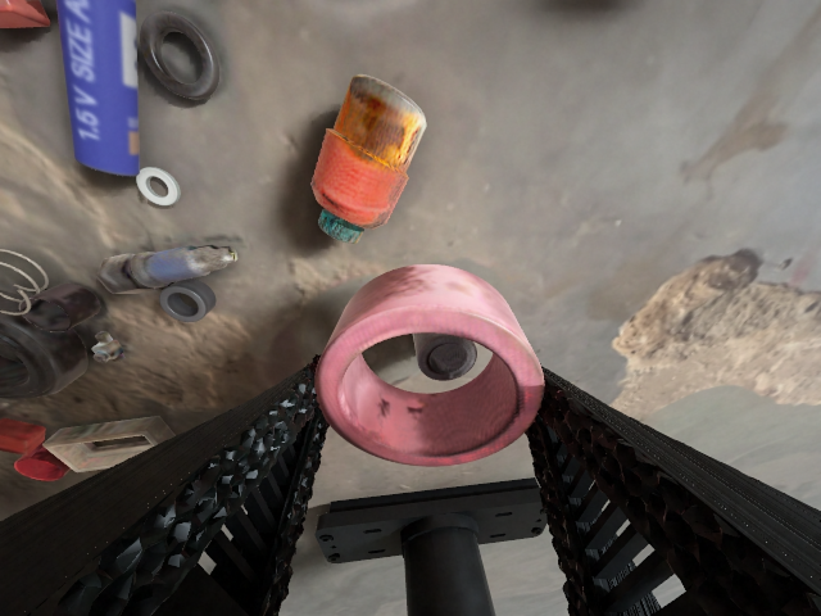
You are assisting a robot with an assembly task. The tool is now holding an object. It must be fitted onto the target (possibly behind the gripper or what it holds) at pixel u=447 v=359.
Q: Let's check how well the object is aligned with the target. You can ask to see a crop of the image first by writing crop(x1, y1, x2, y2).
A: crop(270, 200, 560, 490)
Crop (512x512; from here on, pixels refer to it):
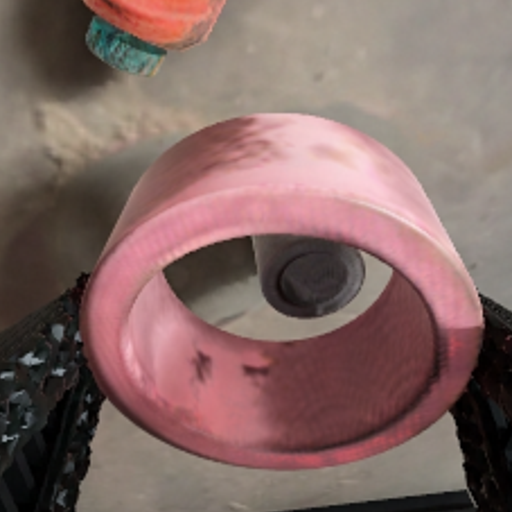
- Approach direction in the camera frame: [-0.09, -0.49, 0.86]
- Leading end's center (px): (275, 256)

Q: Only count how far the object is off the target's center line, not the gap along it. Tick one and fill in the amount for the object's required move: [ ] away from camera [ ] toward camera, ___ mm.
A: Away from camera, 16.7 mm

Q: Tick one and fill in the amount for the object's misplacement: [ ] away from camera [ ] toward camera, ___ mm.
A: Toward camera, 16.7 mm

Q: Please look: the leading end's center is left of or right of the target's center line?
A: Left

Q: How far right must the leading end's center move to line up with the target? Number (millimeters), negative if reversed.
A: 7.3

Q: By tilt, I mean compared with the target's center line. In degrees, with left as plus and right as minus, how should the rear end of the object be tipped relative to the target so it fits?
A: -8°

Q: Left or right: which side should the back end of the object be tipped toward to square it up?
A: Right
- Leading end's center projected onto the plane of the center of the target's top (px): (271, 238)
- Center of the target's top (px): (313, 280)
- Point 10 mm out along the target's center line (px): (322, 308)
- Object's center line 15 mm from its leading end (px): (276, 303)
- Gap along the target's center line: 7.2 mm
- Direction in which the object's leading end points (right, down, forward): [0.04, -0.51, 0.86]
